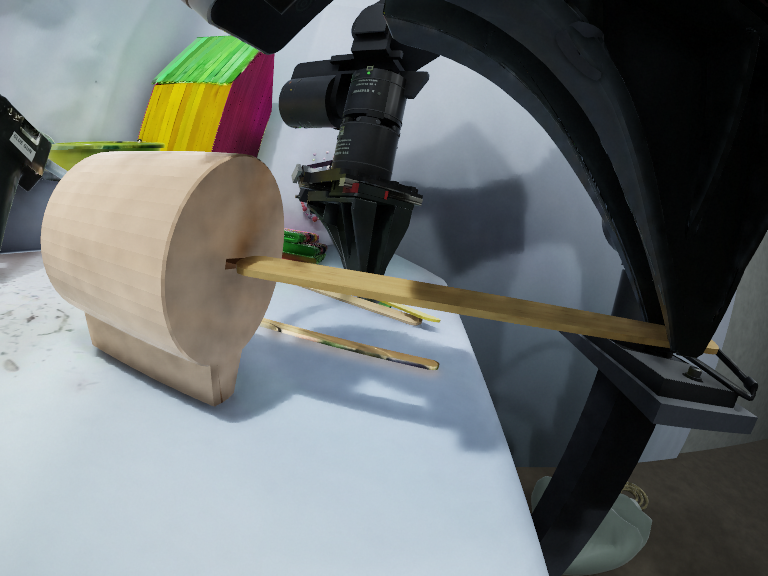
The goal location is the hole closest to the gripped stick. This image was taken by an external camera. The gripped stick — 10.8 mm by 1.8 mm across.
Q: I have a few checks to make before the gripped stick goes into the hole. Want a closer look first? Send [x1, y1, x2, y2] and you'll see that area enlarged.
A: [190, 160, 390, 360]
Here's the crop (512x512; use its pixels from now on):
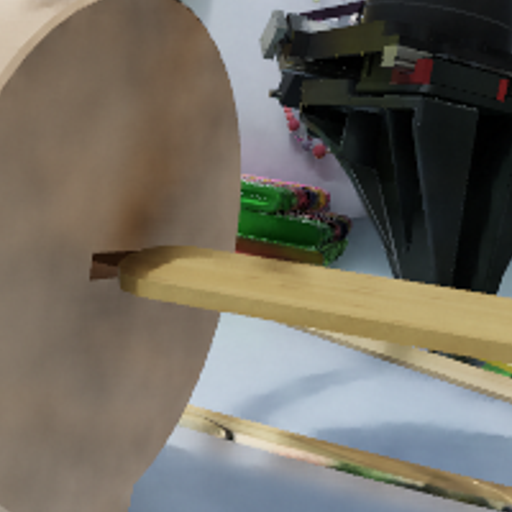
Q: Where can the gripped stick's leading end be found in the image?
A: (128, 263)
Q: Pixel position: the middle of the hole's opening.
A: (122, 264)
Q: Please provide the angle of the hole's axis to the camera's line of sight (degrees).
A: 59°
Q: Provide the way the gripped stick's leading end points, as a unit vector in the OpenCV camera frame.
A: [-0.98, -0.17, 0.12]
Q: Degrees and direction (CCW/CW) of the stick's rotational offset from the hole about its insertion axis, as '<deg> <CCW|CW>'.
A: 15 CCW
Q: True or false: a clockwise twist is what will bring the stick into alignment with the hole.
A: True
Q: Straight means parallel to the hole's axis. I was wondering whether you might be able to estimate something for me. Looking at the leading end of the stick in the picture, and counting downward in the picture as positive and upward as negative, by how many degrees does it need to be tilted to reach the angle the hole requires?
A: -3°
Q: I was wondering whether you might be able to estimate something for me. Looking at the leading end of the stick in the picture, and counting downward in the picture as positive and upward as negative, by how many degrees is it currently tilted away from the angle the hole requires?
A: +3°
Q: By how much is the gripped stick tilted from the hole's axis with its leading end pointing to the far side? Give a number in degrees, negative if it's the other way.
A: 0
